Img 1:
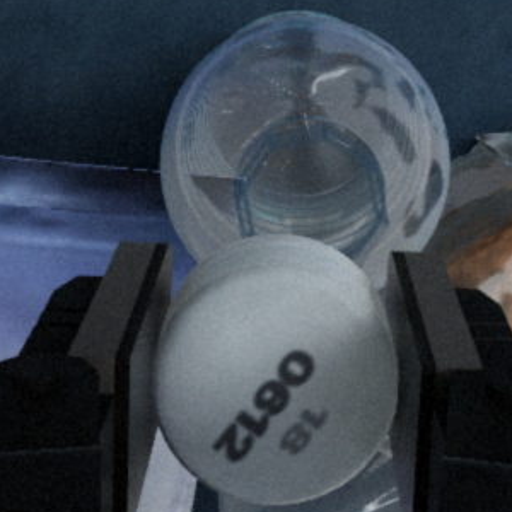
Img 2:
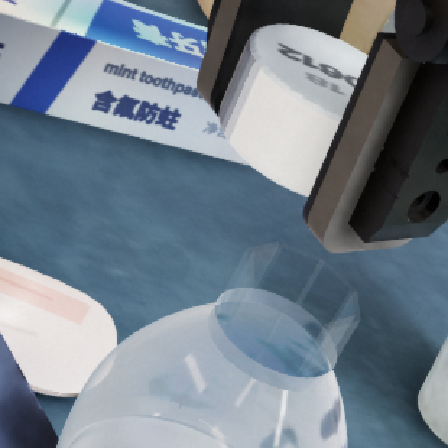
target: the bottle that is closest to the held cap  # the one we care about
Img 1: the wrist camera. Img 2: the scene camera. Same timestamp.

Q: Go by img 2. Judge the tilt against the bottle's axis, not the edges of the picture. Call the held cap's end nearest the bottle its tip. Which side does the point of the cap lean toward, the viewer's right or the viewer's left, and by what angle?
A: The viewer's right, 2°
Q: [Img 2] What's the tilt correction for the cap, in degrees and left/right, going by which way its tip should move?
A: 2° left
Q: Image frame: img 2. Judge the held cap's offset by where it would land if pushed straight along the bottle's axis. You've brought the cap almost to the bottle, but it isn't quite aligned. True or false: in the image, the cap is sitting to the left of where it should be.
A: True
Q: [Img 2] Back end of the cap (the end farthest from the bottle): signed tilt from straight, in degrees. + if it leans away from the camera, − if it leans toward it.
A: -2°
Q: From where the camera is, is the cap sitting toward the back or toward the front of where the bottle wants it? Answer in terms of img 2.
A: front
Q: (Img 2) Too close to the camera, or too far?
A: Too close.
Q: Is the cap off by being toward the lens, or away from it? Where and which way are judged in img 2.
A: Toward the lens, 6 mm.
